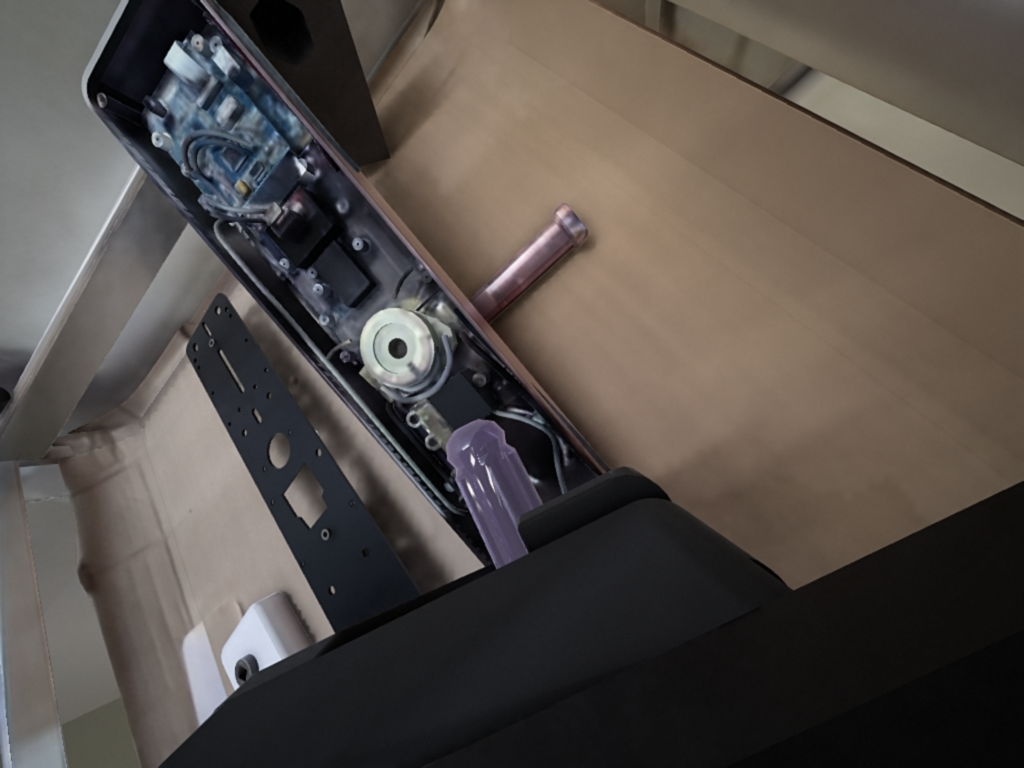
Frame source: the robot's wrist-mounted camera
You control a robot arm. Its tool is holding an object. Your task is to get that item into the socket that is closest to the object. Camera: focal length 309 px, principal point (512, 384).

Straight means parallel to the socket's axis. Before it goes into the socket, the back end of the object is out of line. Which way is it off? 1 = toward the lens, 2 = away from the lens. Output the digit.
2
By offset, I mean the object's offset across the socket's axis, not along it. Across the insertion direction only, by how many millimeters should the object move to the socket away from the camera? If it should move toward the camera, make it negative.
+2.6 mm
